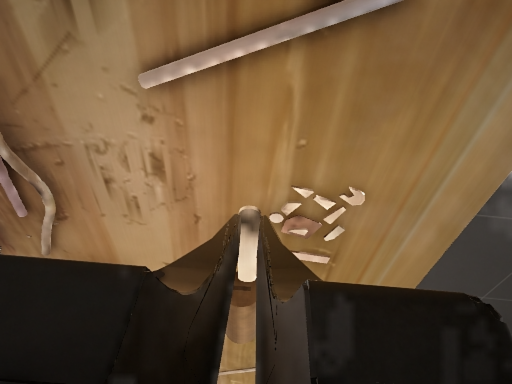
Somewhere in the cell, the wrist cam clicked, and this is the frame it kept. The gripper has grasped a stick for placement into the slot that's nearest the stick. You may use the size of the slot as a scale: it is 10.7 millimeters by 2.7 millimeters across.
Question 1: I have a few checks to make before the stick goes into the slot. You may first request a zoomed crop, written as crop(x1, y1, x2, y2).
crop(190, 220, 290, 320)
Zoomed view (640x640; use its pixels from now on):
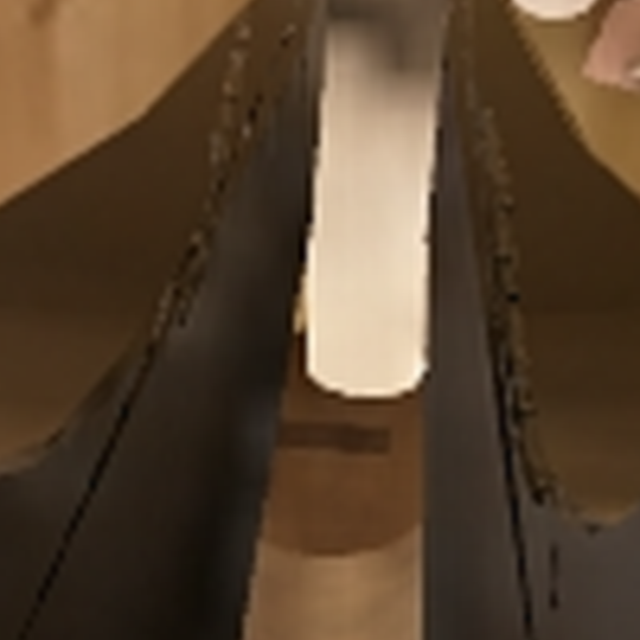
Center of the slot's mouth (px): [331, 436]
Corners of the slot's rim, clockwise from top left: [274, 418], [391, 428], [389, 455], [270, 445]
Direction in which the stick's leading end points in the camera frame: [-0.05, 0.70, 0.71]
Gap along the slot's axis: 13 mm
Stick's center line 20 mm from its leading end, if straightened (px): [367, 257]
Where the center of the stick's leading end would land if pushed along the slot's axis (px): [361, 460]

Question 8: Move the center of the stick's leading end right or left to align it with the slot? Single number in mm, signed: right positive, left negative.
-3

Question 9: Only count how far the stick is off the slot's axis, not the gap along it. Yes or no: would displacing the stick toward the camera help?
No

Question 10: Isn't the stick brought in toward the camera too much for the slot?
Yes
